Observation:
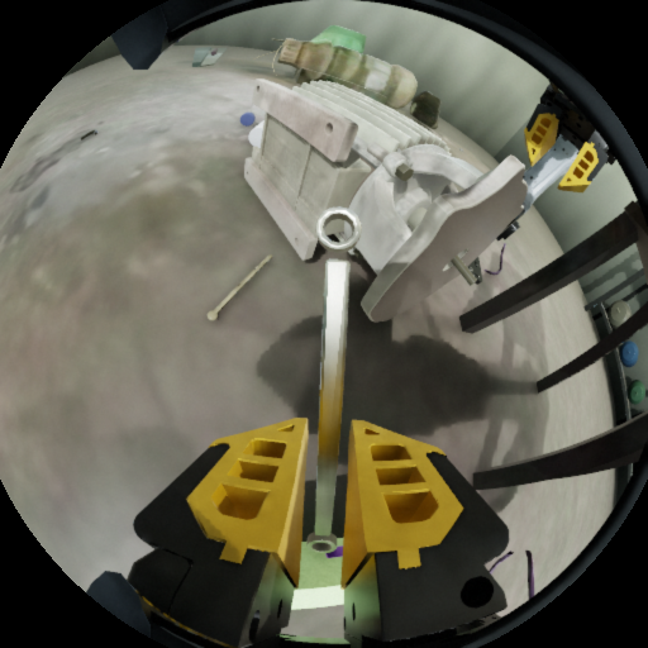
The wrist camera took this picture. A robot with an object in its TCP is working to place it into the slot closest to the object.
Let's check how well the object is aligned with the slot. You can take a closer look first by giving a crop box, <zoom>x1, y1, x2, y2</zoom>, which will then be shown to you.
<zoom>250, 450, 380, 580</zoom>
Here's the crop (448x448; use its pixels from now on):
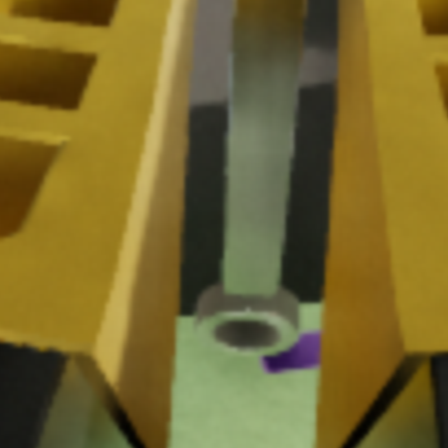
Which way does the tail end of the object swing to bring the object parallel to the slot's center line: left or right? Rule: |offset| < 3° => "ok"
ok
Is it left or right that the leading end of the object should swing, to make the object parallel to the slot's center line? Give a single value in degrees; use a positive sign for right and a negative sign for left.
-0.5
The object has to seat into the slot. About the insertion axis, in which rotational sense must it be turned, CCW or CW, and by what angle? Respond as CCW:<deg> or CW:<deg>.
CCW:12.4
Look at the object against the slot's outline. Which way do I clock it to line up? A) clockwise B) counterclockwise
B
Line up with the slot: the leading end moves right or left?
right
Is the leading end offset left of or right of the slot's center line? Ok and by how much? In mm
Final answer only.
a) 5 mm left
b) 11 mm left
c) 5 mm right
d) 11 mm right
b
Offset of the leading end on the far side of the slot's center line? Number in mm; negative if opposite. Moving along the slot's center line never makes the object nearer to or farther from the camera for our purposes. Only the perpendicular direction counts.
-6
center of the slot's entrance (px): [311, 349]
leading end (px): [246, 343]
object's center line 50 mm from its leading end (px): [259, 158]
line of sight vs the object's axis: 30.5°
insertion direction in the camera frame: [-0.05, 0.99, 0.13]
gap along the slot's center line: 11 mm
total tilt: 0.6°
